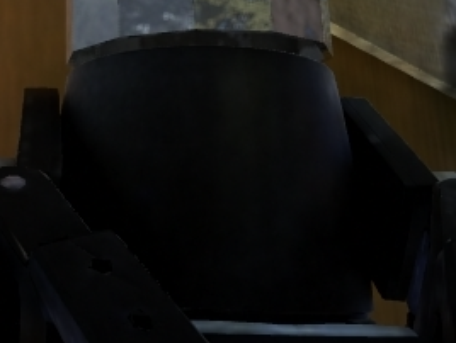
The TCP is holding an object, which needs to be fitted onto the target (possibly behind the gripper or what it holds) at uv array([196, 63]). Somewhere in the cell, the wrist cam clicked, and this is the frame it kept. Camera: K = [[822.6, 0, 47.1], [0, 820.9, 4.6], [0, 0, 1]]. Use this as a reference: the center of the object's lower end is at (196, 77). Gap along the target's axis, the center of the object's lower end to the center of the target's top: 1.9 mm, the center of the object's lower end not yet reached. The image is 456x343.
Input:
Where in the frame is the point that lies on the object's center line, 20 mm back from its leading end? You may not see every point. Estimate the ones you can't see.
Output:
(199, 180)
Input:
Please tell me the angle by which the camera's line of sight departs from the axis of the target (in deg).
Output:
78
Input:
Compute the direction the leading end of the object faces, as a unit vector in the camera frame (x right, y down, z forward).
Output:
[0.03, -0.95, 0.30]
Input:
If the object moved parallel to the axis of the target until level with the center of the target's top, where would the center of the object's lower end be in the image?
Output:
(196, 67)
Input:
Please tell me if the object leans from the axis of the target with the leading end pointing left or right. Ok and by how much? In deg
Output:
1° right
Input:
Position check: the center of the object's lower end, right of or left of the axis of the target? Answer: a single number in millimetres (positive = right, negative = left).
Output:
0
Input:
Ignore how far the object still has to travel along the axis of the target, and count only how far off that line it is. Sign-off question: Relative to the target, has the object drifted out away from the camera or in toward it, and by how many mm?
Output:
Out away from the camera, 4 mm
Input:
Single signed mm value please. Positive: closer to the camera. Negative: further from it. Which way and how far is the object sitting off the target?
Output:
-4
